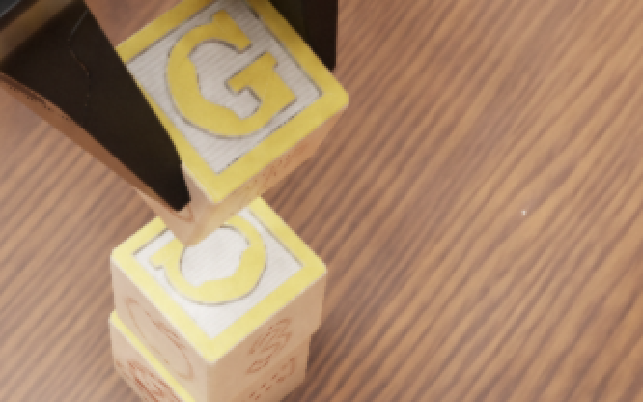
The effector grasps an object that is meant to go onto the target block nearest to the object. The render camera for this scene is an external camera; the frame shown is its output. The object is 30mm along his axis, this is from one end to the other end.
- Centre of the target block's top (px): (219, 261)
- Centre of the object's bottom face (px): (198, 136)
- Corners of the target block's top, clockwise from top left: (105, 253), (228, 161), (332, 268), (210, 366)
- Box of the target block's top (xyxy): [105, 161, 332, 366]
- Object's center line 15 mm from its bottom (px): (212, 109)
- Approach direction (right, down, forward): [-0.16, 0.43, 0.89]
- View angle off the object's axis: 20°
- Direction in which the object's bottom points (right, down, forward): [-0.32, 0.27, 0.91]
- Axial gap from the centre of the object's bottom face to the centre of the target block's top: 33.5 mm
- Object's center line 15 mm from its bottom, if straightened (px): (198, 95)
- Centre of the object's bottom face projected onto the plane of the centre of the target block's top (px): (198, 217)
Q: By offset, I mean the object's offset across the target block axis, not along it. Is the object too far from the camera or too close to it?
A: Too far from the camera, by 9.1 mm.
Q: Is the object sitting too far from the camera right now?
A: Yes
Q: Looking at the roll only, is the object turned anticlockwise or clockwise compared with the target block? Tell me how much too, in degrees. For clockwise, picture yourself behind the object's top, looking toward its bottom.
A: 0°
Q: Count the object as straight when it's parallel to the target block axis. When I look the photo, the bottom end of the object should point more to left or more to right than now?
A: right
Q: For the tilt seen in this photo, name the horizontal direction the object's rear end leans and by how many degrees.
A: Right, 9°
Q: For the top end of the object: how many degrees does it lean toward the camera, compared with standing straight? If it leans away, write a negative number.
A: +10°
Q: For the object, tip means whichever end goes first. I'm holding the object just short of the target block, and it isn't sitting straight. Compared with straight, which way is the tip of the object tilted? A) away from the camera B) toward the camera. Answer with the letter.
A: A
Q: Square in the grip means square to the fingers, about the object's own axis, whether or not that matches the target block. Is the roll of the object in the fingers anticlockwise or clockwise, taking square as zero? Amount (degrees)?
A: 5° clockwise
